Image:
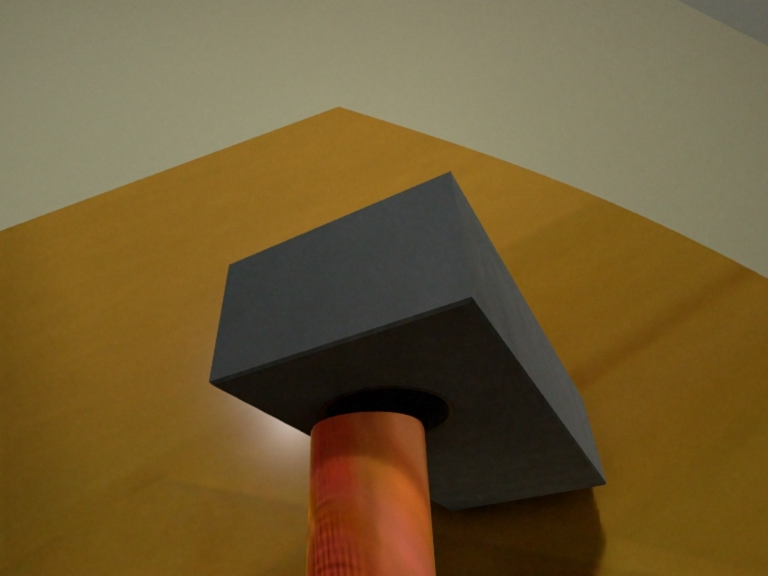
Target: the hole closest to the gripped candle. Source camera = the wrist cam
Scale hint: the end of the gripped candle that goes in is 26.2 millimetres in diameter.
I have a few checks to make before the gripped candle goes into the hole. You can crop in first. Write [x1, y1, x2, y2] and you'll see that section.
[260, 266, 570, 576]
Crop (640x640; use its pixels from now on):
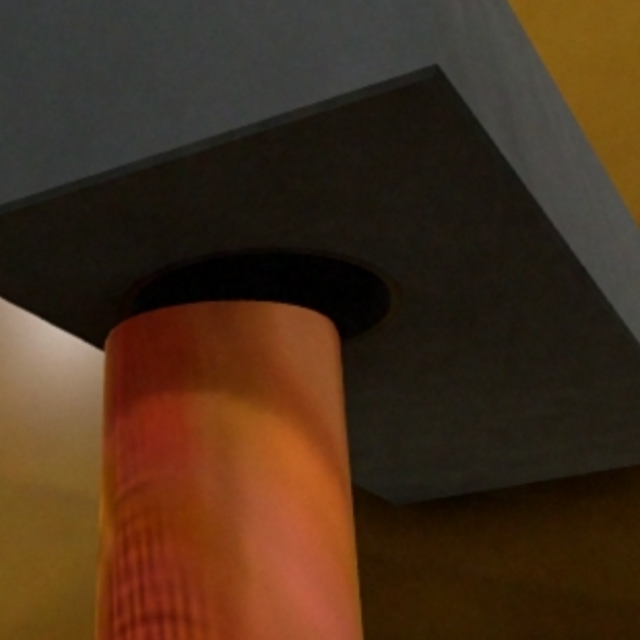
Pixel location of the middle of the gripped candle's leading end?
(222, 336)
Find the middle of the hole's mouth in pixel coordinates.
(261, 309)
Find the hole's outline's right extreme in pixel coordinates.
(391, 304)
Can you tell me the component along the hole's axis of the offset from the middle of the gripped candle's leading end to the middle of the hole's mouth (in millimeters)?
1.9 mm
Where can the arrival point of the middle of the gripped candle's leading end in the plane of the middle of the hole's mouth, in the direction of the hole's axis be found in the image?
(221, 320)
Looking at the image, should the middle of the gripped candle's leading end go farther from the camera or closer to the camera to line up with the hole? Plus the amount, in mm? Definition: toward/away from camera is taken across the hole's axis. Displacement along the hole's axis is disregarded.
closer, 2.7 mm
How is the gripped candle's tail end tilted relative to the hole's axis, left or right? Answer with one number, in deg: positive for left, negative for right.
-0.5
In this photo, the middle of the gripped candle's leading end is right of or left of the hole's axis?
left
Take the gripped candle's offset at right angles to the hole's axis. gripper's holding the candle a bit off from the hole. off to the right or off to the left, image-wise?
to the left
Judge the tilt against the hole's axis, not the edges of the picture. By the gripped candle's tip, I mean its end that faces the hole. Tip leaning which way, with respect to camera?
Toward the camera.
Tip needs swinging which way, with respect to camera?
Away from the camera.
